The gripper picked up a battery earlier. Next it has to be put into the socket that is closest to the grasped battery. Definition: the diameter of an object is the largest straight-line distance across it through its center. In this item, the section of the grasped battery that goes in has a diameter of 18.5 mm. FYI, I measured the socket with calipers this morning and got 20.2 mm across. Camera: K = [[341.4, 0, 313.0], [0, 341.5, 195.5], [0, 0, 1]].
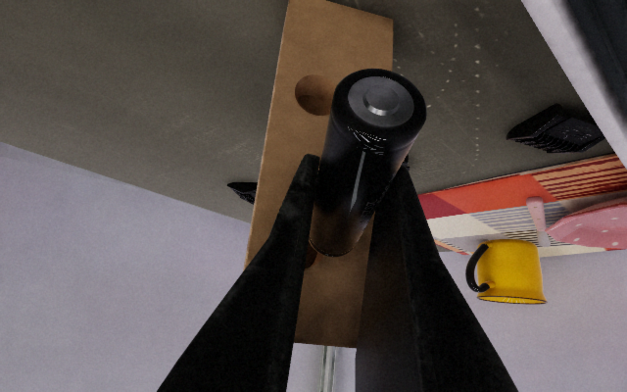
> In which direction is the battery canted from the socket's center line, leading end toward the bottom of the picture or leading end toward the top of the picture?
Down
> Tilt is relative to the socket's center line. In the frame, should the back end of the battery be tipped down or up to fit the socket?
down
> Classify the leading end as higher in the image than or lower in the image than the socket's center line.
Higher
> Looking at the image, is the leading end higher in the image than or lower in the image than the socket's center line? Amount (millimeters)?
2.0 mm higher
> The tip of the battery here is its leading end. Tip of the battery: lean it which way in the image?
Left
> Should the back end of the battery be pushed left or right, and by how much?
Right, 8°
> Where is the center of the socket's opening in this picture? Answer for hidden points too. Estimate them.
(301, 240)
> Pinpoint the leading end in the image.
(332, 233)
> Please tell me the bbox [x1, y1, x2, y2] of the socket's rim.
[274, 213, 327, 268]
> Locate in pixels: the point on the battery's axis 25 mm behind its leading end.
(344, 202)
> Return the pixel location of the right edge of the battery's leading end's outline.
(357, 233)
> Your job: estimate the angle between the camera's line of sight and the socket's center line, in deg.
15
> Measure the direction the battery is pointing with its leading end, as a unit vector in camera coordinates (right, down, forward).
[-0.09, 0.47, 0.88]
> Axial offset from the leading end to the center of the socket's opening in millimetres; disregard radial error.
4.9 mm
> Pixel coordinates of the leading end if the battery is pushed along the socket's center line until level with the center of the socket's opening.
(328, 236)
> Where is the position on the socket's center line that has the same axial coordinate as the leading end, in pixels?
(304, 237)
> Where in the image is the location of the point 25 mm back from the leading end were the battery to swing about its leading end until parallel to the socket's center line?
(356, 216)
